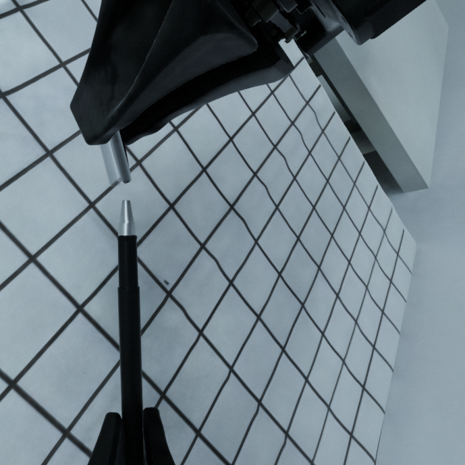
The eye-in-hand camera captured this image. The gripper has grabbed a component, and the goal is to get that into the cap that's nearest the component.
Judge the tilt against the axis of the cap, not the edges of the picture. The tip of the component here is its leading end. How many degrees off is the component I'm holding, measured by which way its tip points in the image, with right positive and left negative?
12.8°
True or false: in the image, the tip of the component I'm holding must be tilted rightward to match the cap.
False
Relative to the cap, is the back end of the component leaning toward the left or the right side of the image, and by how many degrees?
Toward the left side, 12.8 degrees
